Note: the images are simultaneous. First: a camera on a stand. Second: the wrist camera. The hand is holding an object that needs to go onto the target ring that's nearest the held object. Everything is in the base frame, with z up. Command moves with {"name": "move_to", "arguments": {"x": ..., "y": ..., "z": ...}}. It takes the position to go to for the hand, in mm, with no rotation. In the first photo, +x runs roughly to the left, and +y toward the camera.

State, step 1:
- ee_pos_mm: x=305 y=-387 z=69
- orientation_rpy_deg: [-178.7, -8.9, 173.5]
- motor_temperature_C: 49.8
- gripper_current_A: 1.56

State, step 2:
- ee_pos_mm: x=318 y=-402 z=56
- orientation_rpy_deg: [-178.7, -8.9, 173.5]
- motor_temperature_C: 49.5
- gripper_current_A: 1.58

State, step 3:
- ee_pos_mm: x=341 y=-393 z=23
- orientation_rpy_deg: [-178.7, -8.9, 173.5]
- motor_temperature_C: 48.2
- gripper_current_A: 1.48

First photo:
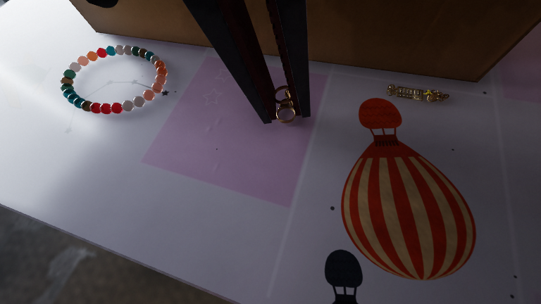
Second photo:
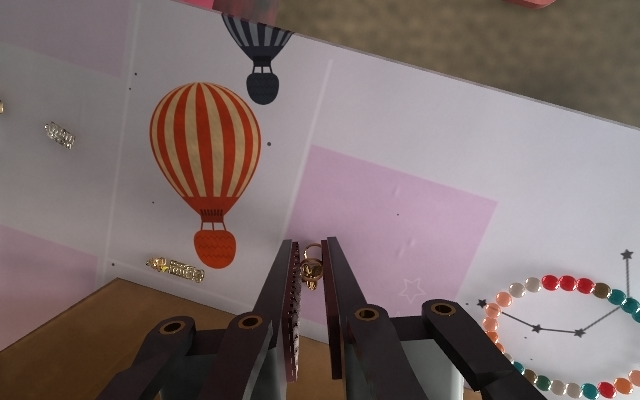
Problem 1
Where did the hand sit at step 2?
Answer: x=318 y=-402 z=56
